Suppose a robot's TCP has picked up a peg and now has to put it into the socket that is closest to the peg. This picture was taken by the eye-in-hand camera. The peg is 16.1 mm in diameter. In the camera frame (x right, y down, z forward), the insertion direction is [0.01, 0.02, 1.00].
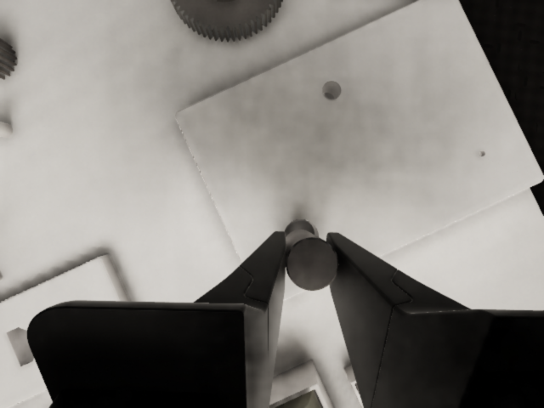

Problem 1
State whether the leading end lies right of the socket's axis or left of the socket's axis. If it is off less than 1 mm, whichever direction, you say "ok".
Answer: ok

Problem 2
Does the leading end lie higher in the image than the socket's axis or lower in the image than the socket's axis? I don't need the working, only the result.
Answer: lower

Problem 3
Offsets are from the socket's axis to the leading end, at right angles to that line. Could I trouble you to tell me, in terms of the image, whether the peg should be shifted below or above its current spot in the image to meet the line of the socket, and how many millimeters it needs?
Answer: Above, 4 mm

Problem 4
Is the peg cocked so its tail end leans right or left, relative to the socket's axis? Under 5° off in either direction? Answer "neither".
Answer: neither
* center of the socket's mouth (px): (301, 236)
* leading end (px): (300, 246)
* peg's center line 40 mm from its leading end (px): (309, 259)
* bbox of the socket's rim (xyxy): [283, 219, 318, 254]
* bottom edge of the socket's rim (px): (301, 254)
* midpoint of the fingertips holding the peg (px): (301, 244)
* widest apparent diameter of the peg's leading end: 34 px
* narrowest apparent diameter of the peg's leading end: 34 px
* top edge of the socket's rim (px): (301, 219)
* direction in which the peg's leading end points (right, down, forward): [0.02, 0.04, 1.00]
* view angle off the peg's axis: 7°

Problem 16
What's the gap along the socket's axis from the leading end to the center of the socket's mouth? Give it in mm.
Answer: Can't tell exactly when looking along the axis: about 0 to 10 mm. A side view would settle it.
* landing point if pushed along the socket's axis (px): (299, 245)
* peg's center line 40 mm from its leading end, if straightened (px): (310, 261)
